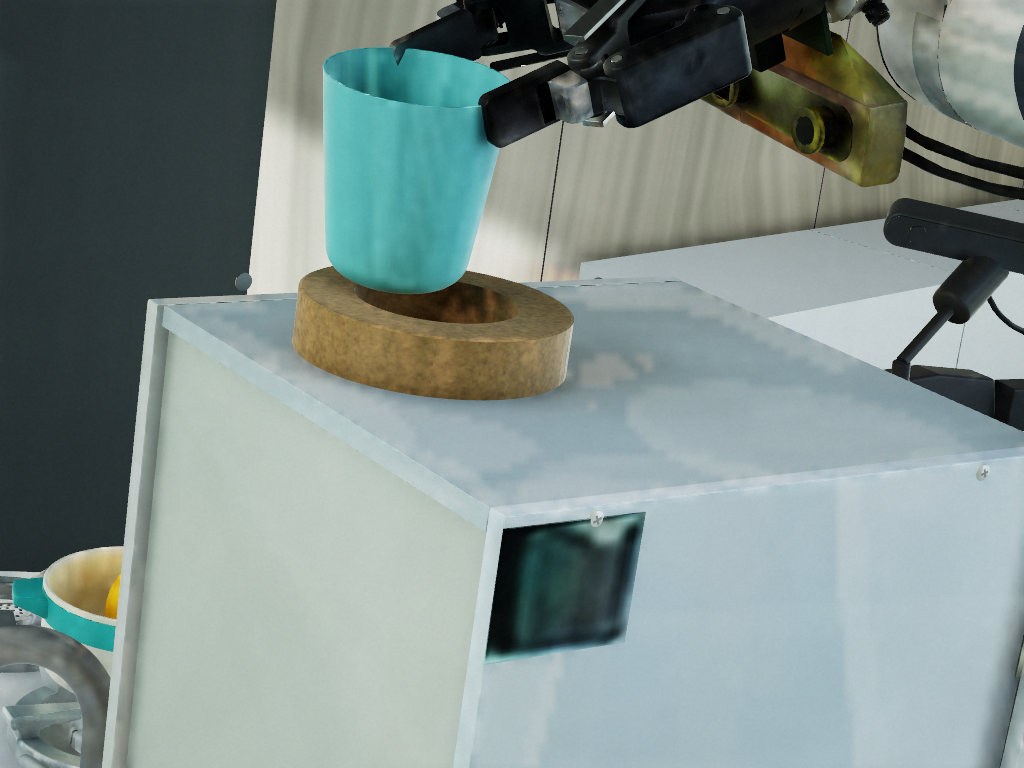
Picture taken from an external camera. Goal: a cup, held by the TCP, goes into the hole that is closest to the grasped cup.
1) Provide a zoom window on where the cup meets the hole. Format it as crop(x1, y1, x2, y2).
crop(200, 0, 620, 420)
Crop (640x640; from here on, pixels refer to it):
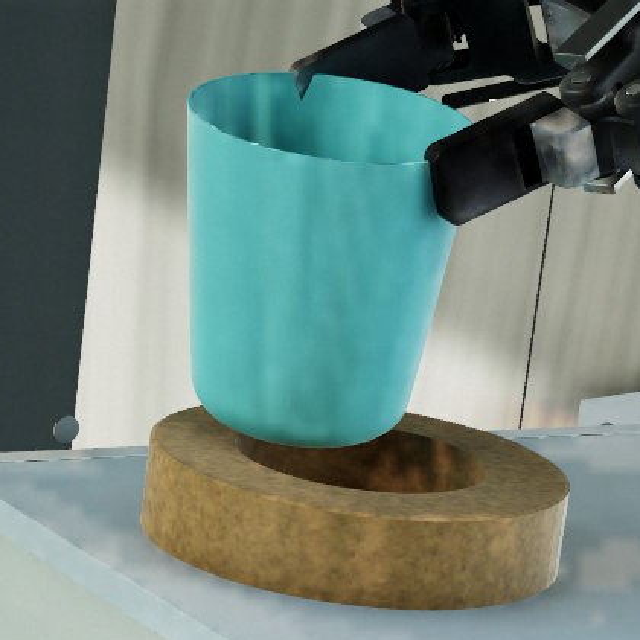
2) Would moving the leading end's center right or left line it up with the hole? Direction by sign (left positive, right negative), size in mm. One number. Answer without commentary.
-18.3
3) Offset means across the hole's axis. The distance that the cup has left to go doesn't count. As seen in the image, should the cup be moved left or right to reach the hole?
Right
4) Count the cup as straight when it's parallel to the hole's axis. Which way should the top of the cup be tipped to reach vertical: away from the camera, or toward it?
away
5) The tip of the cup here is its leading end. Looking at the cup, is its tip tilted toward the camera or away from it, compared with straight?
away
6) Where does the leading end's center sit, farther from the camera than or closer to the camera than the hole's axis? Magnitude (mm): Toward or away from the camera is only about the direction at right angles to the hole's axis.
farther, 15.7 mm
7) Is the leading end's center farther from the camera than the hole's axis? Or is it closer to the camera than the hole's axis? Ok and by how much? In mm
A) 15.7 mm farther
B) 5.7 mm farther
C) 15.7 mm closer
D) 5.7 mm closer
A
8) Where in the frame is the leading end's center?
(296, 417)
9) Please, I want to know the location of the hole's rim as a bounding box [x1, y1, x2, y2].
[235, 420, 487, 493]
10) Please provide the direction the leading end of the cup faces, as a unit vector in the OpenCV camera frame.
[-0.13, 0.90, 0.40]
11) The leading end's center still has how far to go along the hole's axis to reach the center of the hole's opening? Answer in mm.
4.0 mm
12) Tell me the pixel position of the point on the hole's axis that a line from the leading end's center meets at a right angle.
(363, 441)
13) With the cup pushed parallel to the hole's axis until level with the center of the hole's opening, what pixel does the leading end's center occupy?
(294, 432)
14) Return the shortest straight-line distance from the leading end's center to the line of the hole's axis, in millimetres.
24.1 mm
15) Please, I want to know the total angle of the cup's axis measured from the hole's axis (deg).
7 degrees
